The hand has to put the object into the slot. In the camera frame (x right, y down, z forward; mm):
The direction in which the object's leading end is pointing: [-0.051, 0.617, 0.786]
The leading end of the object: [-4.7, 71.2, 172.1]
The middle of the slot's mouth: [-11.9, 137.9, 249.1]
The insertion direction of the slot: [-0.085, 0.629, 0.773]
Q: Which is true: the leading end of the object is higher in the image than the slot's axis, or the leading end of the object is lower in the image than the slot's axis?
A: higher
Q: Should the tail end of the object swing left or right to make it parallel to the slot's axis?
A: right
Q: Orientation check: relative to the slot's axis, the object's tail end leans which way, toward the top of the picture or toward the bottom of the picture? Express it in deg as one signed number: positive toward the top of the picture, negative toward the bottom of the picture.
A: -1.0
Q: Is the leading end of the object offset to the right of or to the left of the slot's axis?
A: left
